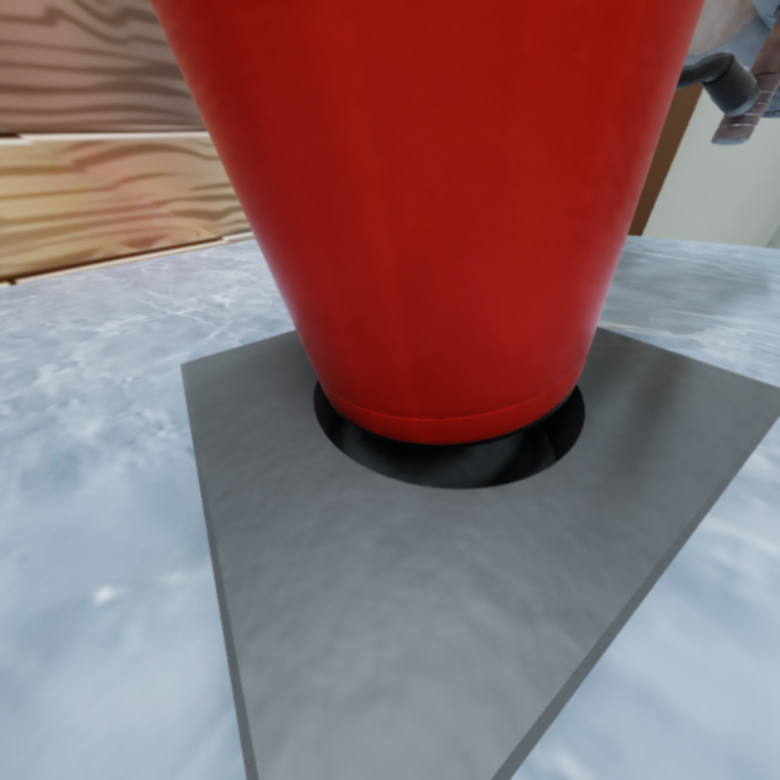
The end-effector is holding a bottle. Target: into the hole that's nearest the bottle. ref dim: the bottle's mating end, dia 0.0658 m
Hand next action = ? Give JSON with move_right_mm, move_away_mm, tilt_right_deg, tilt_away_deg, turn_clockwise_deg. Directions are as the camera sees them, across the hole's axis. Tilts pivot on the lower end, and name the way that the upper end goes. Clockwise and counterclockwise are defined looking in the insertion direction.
{"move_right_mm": 0.5, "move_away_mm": -6.1, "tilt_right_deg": 6, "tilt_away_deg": 6, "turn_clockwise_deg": 0}
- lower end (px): (440, 351)
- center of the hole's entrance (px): (440, 379)
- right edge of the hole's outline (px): (578, 386)
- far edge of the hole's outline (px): (444, 324)
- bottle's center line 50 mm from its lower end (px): (421, 98)
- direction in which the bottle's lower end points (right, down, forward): [0.17, 0.73, 0.66]
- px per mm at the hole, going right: 3.8
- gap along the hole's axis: 5 mm
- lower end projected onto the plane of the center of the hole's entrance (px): (439, 366)
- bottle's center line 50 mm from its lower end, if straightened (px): (456, 94)
